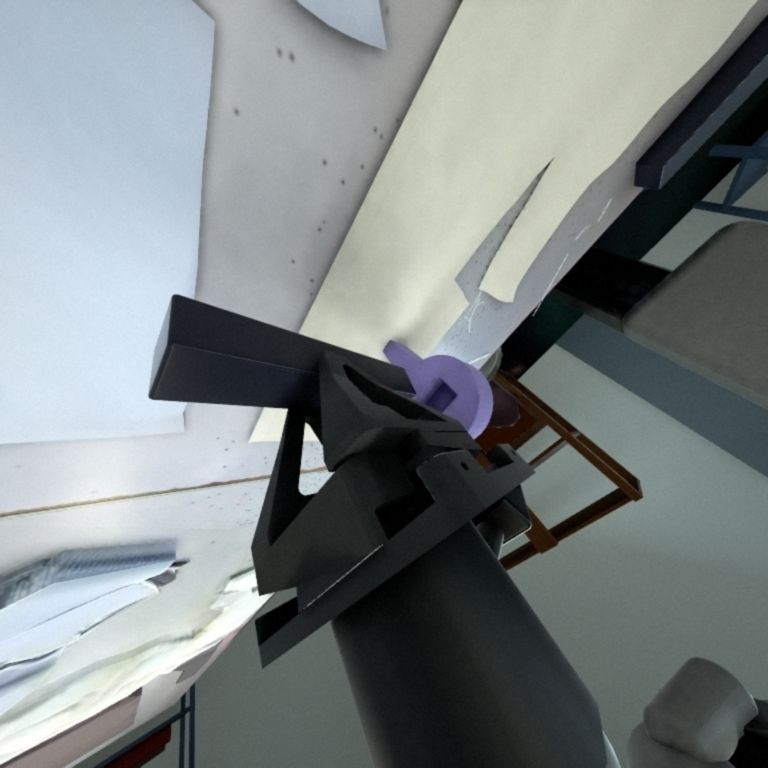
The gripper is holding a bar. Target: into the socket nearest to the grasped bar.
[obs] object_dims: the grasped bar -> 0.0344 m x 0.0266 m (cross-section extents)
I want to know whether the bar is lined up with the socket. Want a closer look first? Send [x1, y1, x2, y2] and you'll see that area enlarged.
[200, 250, 470, 520]
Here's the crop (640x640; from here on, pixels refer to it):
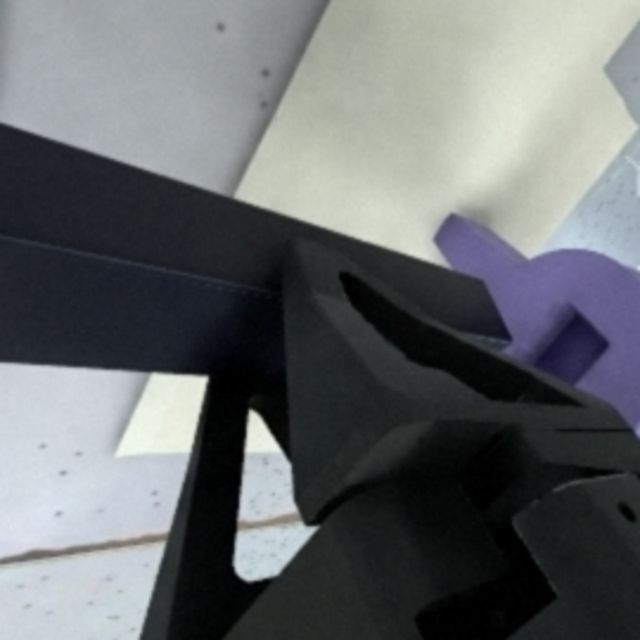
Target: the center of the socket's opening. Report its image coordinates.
(554, 354)
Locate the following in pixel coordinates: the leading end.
(464, 336)
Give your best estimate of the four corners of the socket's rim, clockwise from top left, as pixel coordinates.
(561, 294), (611, 344), (547, 415), (505, 363)
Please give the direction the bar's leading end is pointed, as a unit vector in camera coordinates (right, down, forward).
[0.65, 0.14, 0.74]
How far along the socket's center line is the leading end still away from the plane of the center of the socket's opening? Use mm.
33.6 mm
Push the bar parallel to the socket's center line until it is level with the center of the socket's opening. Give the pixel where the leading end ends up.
(520, 347)
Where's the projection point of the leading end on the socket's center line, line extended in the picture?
(499, 344)
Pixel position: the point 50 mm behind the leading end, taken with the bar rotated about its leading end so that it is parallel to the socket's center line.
(350, 315)
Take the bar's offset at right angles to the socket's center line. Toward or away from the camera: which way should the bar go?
Toward the camera
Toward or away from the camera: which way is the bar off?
Away from the camera
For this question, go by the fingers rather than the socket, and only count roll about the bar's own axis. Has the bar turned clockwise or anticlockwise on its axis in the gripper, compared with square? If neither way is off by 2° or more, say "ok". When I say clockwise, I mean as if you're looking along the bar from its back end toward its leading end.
clockwise
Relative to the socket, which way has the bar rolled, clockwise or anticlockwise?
clockwise
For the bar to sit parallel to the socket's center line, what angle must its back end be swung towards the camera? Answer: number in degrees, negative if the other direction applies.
-3
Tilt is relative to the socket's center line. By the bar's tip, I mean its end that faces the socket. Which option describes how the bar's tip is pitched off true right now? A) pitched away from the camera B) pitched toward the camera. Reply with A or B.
A
